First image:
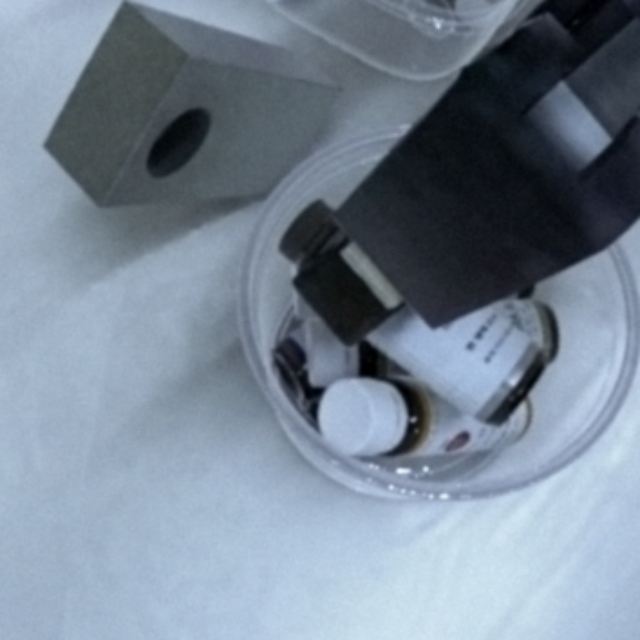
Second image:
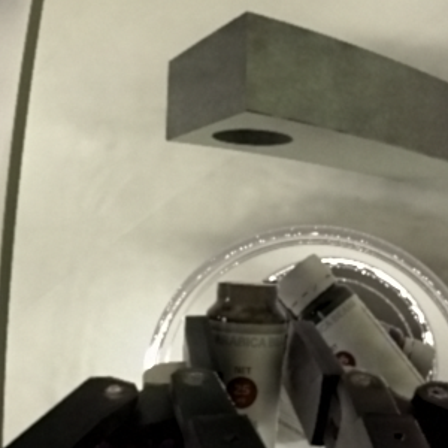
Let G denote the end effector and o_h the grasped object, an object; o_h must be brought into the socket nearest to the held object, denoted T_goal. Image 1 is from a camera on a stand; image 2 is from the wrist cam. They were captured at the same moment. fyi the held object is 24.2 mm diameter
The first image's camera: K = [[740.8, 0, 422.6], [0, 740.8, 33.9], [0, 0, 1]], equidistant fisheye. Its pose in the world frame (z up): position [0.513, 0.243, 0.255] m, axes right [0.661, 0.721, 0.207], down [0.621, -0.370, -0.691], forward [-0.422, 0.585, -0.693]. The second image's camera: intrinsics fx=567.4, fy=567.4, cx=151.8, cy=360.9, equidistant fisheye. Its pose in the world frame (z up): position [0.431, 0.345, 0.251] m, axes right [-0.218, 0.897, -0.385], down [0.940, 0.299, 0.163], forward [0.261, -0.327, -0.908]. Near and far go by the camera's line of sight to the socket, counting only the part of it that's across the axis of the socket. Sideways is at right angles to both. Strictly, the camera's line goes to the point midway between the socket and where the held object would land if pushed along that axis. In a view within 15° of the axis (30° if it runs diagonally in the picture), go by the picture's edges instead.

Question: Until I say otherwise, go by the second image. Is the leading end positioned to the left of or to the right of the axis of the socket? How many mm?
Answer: right, 0.3 mm
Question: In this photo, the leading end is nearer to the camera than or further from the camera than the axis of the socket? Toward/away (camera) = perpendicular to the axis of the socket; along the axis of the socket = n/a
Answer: nearer
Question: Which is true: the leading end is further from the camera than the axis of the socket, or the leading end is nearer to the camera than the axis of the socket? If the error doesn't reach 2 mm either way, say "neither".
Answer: nearer
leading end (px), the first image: (301, 226)
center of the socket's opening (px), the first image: (179, 143)
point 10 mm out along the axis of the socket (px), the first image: (203, 164)
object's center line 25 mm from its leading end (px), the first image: (377, 286)
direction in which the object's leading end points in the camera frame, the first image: [-0.79, -0.53, 0.30]
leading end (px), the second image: (247, 282)
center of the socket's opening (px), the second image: (252, 137)
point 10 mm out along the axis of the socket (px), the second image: (251, 169)
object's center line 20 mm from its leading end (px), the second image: (243, 349)
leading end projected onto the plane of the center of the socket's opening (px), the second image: (253, 133)
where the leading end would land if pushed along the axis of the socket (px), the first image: (183, 125)
